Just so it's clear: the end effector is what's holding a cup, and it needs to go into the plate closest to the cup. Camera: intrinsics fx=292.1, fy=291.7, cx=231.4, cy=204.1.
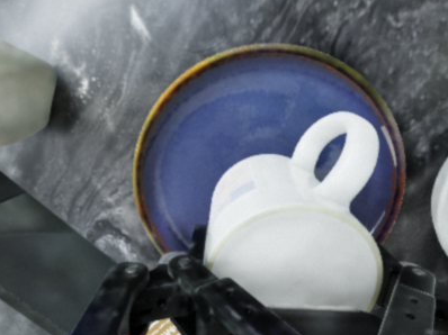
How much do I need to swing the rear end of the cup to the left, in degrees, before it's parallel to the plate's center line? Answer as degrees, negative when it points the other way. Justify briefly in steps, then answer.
Leading end at x=265, y=207
50 mm back along its center line: x=276, y=239
If it were straight, that would be at x=268, y=238
The difference has a component of 8.2 px to the right
At about 1.72 px/mm, that's 8.2 / 1.72 = 4.8 mm
Its rear end leans asin(4.8 / 50) = 6° that way, so its leading end points to the left
Final answer: 6
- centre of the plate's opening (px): x=263, y=194
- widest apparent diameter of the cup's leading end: 109 px
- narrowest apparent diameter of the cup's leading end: 99 px
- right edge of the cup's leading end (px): x=320, y=201
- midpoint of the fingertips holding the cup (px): x=276, y=236
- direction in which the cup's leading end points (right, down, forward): [-0.02, -0.37, 0.93]
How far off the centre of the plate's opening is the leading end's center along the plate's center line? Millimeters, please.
Hard to tell at this size: about 5 to 30 mm. A closer look would help.
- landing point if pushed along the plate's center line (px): x=264, y=196
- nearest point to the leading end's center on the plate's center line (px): x=264, y=205
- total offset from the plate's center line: 2.0 mm
